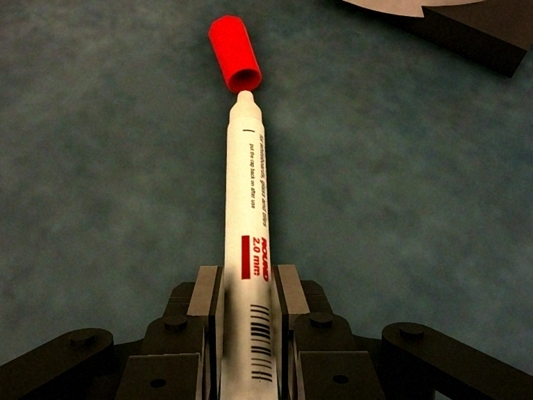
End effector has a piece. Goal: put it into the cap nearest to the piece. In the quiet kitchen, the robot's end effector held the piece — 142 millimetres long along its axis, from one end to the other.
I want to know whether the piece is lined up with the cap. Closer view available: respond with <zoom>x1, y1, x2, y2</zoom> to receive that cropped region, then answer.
<zoom>210, 50, 310, 150</zoom>
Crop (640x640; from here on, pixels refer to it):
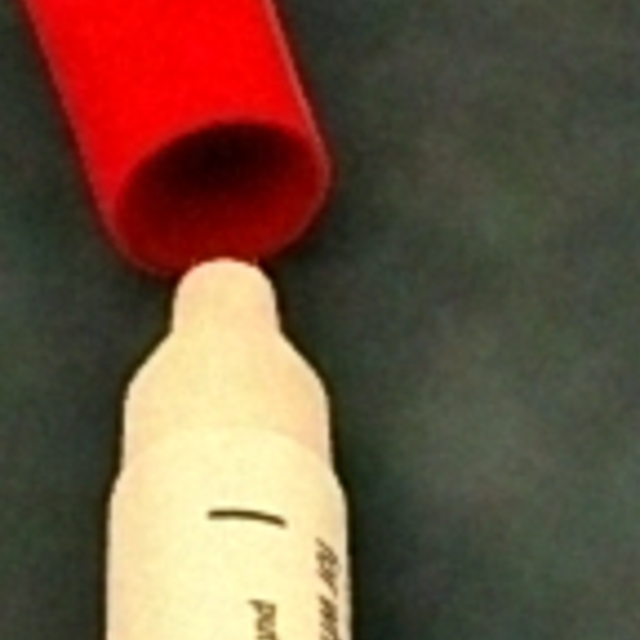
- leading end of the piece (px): (224, 240)
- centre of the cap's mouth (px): (219, 198)
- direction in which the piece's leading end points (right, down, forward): [-0.03, -0.78, 0.63]
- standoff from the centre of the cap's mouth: 1.5 mm
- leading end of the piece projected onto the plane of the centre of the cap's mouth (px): (218, 223)
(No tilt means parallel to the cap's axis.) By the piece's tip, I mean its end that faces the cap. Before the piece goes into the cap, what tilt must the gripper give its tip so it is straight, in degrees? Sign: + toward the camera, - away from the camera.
+12°
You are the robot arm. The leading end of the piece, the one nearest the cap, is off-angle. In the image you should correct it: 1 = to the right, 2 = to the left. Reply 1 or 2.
2
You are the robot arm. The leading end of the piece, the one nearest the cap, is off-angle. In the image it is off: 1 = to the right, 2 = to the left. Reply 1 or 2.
1
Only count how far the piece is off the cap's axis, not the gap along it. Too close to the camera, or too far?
Too far.
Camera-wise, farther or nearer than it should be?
Farther
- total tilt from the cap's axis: 16°
